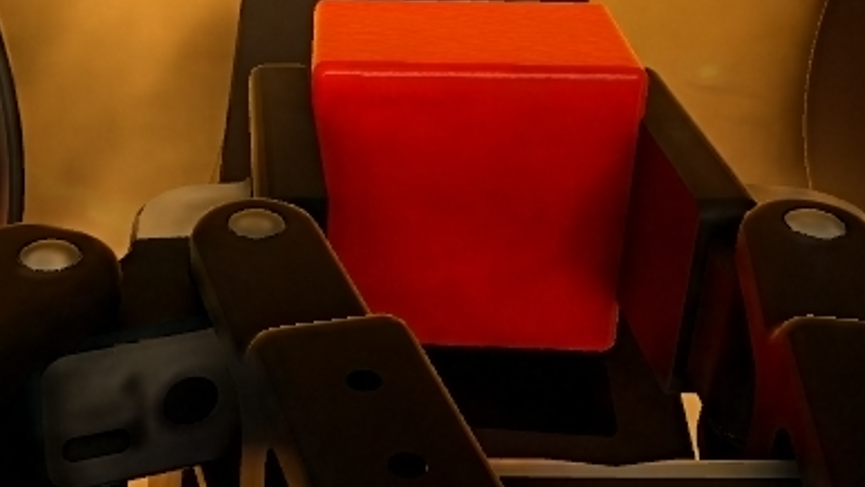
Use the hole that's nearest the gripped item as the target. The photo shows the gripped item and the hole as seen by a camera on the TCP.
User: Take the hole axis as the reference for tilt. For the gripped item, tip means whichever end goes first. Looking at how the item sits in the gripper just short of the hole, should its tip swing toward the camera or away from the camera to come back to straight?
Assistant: Its tip should swing 16° away from the camera.
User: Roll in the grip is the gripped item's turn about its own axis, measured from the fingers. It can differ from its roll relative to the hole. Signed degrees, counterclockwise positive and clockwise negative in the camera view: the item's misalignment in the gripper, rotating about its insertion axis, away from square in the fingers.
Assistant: -4°
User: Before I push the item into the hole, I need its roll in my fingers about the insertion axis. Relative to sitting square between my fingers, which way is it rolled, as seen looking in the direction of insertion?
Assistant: Clockwise
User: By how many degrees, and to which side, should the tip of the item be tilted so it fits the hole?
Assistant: 5° to the left
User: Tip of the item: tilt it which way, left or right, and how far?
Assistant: 5° to the left
